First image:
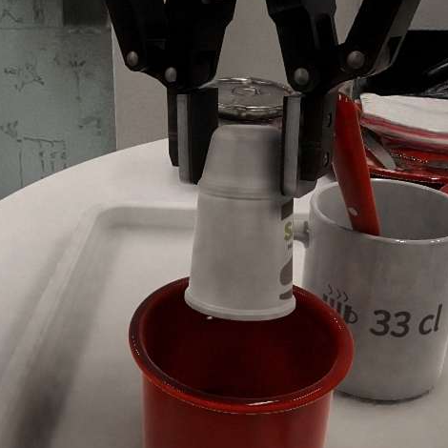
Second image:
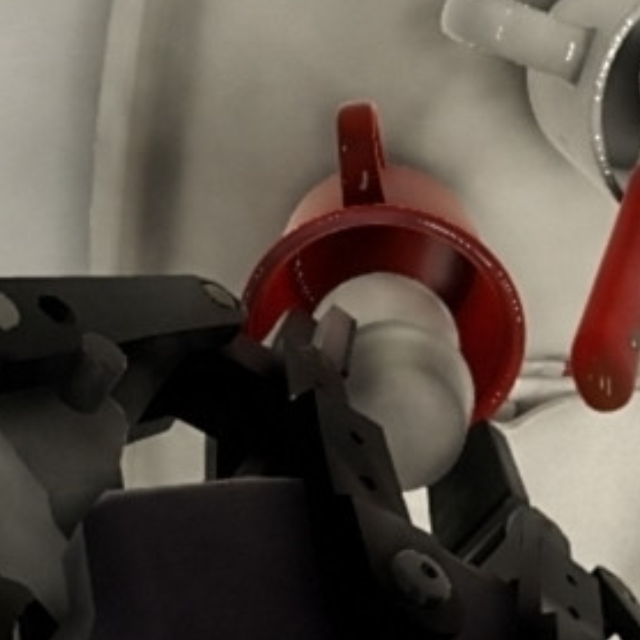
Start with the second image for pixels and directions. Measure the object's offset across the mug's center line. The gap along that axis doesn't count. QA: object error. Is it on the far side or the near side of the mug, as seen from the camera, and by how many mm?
Near side, 5 mm
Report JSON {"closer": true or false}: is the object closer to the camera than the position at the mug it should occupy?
{"closer": true}
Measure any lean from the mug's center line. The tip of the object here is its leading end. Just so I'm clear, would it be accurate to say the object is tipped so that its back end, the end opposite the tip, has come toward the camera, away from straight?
Yes
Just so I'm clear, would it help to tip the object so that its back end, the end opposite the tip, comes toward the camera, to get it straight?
No
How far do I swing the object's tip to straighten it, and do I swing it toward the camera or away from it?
13°, toward the camera
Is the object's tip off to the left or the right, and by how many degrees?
The left, 3°
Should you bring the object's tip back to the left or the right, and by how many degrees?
The right, 3°
